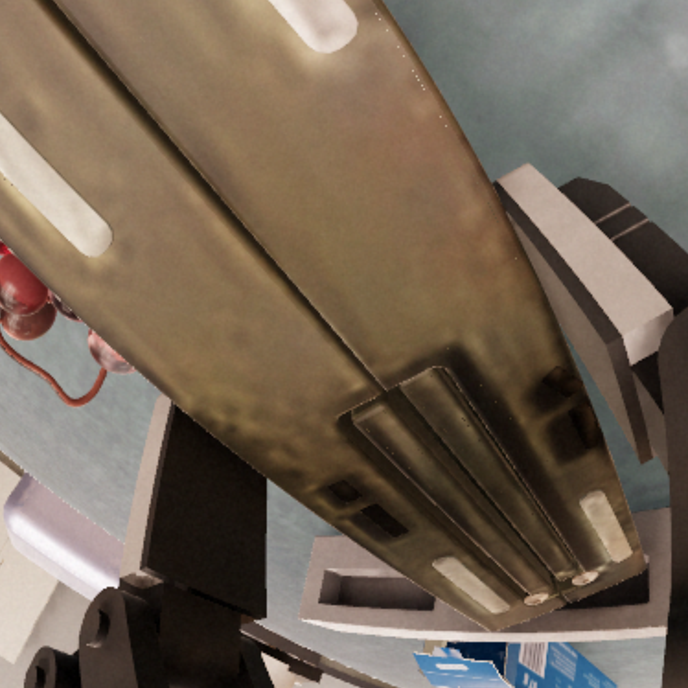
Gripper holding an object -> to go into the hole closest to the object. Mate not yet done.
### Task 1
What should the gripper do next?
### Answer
Tilt the object's rear end 5° down in the image, pivoting on its leading end. Turn it 20° clockwise, as seen from its rear end. Then guide it straight in.
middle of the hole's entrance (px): (565, 586)
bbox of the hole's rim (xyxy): [486, 554, 649, 611]
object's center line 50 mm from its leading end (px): (514, 525)
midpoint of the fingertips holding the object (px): (356, 335)
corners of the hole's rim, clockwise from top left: (490, 567), (648, 554), (649, 603), (486, 611)
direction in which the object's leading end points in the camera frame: [0.52, 0.62, 0.59]
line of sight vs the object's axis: 23°
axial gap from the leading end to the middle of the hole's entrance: 3 mm
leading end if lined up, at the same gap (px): (563, 584)
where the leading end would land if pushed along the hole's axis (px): (564, 586)
